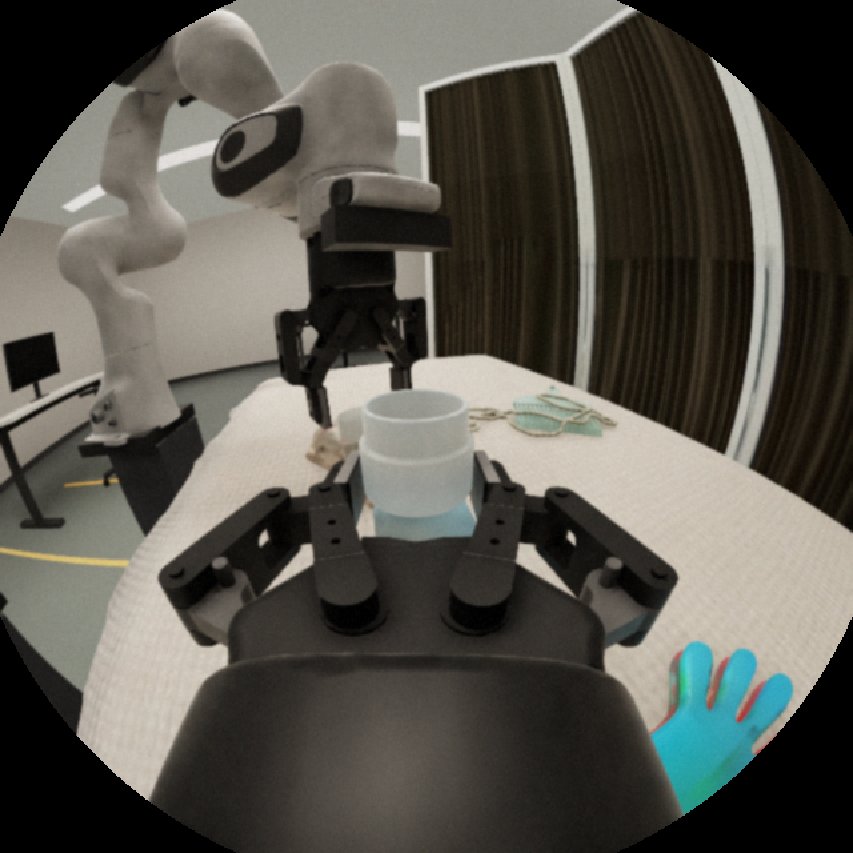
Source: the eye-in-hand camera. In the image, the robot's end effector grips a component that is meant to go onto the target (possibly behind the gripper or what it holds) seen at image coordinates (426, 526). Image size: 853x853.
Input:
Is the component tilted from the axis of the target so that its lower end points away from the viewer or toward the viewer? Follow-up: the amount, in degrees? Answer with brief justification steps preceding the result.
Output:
Lower end at (418, 486)
30 mm back along its center line: (415, 426)
If it were straight, that would be at (414, 427)
The difference has a component of 0.3 px away from the viewer
At about 0.88 px/mm, that's 0.3 / 0.88 = 0.3 mm
Its back end leans asin(0.3 / 30) = 1° that way, so its lower end points toward the viewer
=> 1° toward
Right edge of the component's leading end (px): (470, 483)
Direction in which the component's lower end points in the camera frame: [0.02, 0.93, 0.36]
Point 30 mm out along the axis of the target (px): (423, 475)
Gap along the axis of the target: 22.4 mm
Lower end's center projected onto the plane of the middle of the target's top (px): (420, 523)
